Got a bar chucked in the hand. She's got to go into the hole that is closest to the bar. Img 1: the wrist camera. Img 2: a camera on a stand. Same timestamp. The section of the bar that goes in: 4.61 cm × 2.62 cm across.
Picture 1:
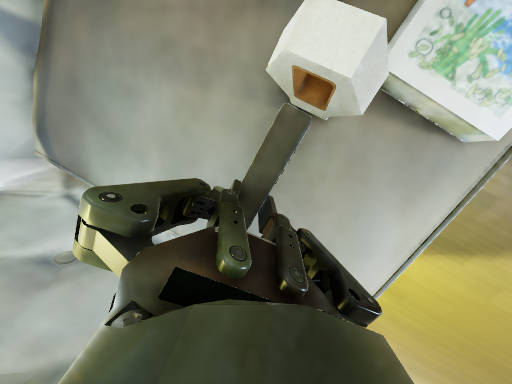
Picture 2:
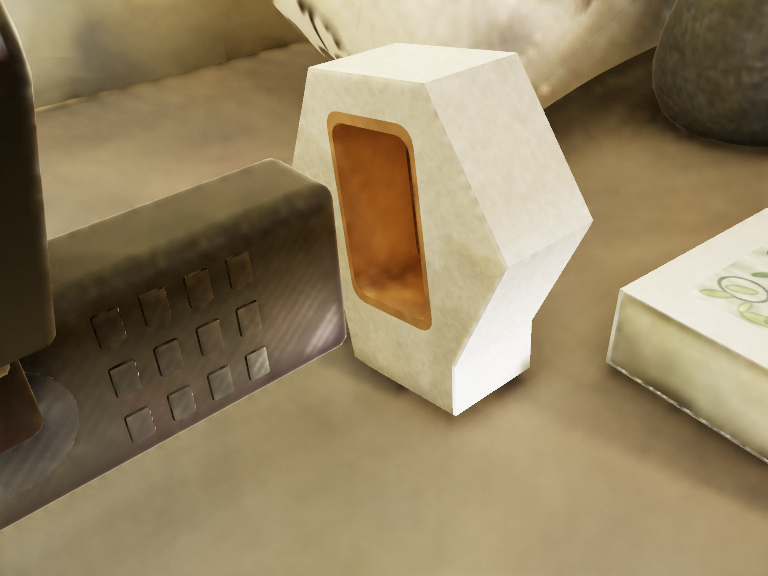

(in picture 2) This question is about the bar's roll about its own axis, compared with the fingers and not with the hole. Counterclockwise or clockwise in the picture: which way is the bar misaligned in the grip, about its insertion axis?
counterclockwise
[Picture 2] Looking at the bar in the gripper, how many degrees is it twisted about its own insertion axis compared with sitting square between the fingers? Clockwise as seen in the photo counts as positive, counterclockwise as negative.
-12°
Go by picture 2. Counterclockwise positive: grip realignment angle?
-12°
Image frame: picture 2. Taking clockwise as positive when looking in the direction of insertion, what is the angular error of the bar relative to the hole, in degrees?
8°
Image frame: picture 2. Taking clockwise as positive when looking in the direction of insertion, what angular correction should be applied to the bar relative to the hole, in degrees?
-8°
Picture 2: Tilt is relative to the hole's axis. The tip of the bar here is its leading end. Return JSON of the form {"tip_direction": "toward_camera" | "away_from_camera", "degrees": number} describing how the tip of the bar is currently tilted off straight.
{"tip_direction": "toward_camera", "degrees": 2}
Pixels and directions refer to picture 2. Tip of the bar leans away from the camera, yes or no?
No
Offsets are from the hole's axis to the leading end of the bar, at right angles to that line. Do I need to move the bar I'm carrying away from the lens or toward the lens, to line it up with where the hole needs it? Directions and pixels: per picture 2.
I need to move it toward the lens.
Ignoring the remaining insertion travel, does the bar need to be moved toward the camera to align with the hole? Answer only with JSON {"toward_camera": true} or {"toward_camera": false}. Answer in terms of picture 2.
{"toward_camera": true}
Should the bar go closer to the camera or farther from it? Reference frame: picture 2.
Closer
